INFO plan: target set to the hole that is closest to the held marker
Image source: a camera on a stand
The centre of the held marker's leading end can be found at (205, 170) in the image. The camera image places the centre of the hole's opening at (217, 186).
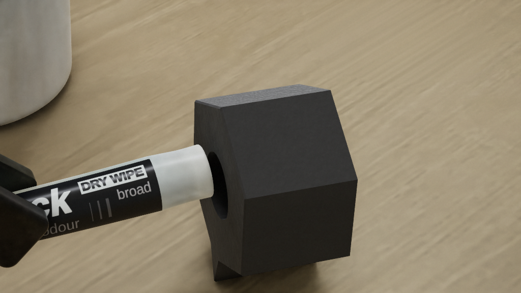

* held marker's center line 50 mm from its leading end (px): (59, 207)
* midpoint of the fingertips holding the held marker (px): (22, 220)
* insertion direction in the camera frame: [0.95, -0.16, 0.28]
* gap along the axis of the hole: 3.7 mm
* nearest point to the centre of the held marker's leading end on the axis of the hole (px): (206, 188)
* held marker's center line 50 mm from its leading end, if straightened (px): (57, 195)
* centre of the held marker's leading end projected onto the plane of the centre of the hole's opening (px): (216, 169)

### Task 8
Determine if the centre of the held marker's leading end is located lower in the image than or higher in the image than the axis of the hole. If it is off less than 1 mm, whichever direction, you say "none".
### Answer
higher

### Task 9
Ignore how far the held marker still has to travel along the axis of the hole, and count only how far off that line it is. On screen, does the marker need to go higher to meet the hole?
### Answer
No

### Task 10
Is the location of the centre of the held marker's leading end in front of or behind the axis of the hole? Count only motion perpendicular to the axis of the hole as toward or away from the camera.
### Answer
in front

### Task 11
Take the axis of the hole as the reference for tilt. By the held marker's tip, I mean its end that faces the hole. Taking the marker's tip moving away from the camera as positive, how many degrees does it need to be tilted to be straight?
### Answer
2°

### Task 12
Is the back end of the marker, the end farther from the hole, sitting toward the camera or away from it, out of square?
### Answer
Away from it

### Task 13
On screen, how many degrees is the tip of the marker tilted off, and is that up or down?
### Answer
4°, up

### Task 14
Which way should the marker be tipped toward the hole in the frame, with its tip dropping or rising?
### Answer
dropping
